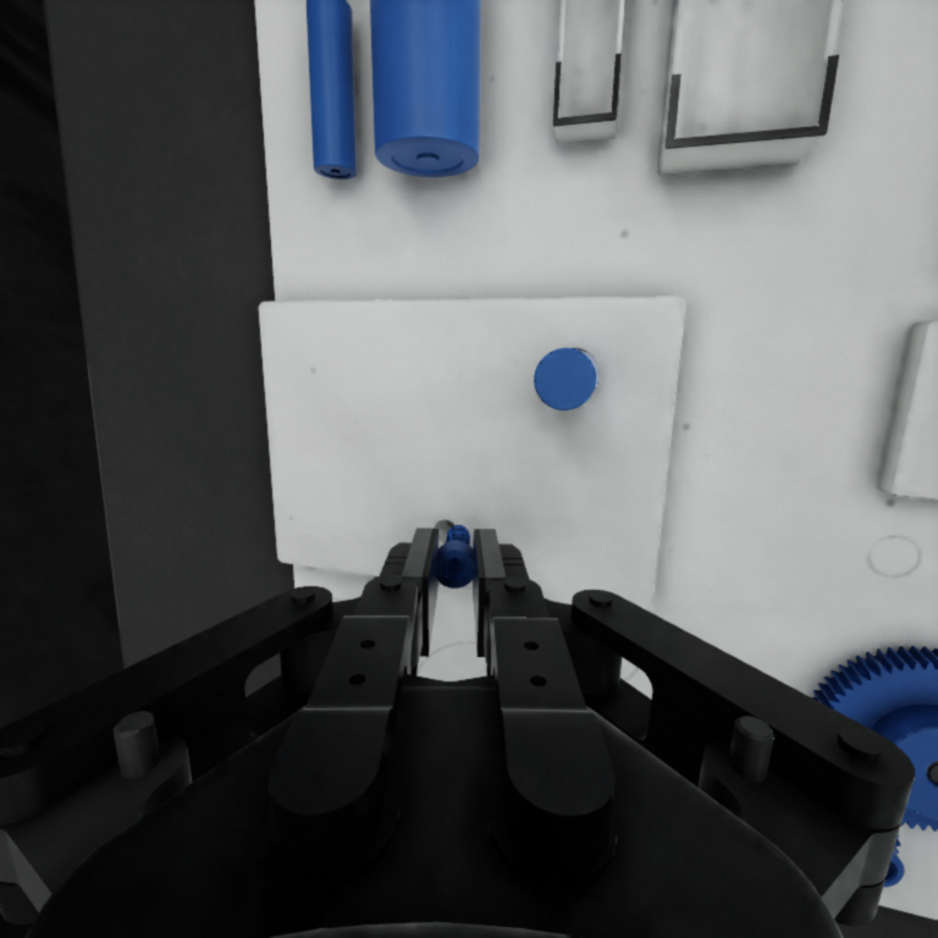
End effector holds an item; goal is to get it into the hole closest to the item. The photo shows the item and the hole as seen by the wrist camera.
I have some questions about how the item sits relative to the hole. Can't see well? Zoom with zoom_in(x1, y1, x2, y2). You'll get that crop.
zoom_in(410, 460, 550, 600)
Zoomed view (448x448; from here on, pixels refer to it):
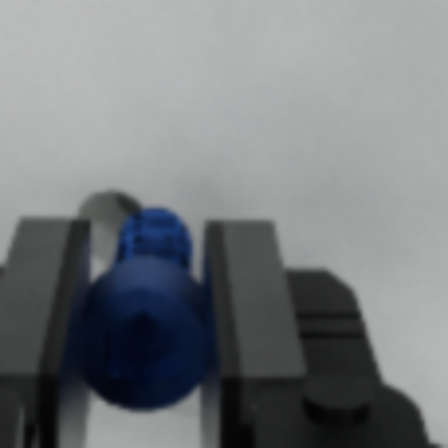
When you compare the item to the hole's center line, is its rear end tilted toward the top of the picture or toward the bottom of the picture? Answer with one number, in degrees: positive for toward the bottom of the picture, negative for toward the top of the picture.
0
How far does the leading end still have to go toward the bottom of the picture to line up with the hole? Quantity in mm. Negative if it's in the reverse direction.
2.3
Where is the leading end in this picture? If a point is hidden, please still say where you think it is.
(155, 242)
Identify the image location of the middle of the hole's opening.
(112, 228)
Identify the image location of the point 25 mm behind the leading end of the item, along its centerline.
(144, 337)
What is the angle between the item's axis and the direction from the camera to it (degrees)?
21°
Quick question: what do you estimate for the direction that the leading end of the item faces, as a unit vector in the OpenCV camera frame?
[0.02, -0.23, 0.97]
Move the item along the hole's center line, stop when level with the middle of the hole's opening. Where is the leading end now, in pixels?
(177, 215)
